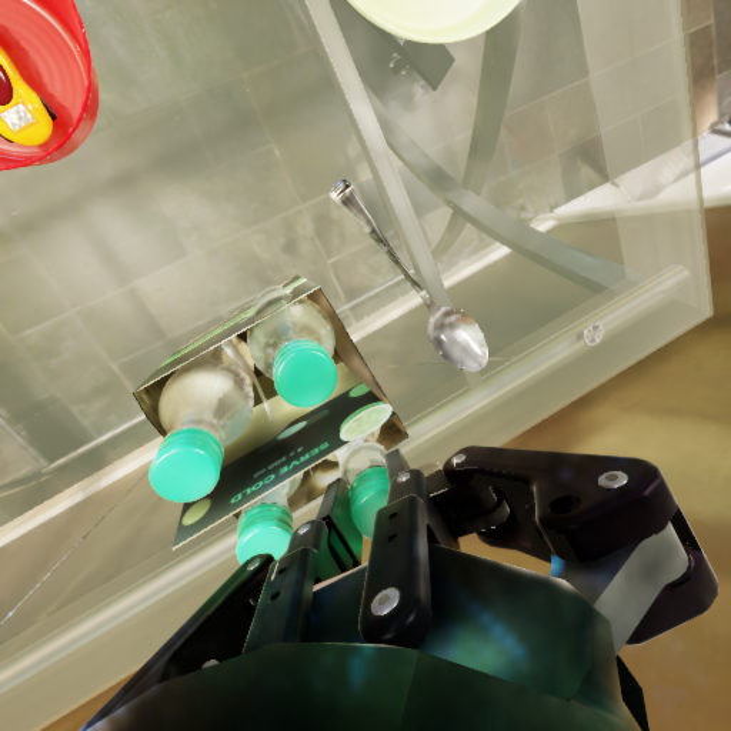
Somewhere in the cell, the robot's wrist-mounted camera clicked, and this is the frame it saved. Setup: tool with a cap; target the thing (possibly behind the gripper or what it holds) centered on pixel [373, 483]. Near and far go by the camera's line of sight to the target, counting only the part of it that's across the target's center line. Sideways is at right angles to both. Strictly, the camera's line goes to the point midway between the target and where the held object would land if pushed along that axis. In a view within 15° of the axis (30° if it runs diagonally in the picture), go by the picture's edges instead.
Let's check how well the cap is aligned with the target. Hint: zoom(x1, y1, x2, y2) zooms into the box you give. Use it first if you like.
zoom(290, 420, 440, 570)
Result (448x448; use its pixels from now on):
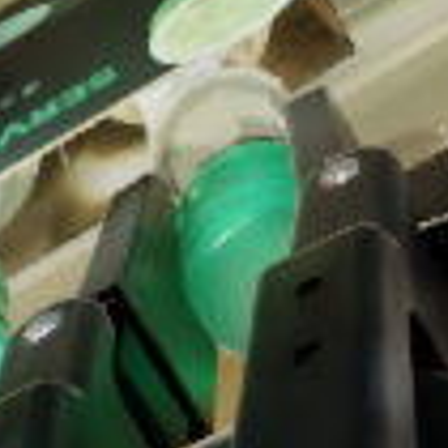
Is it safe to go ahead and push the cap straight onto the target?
Not yet. Swing the cap's tail end 9° right and 4° farther from the camera, pivoting on its leading end. Then slide it straight on.
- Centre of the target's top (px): (251, 191)
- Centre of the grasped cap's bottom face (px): (260, 214)
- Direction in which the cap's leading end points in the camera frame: [-0.09, -0.28, 0.96]
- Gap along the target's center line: 5.1 mm
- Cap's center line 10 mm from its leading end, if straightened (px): (281, 256)
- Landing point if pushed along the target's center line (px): (251, 194)
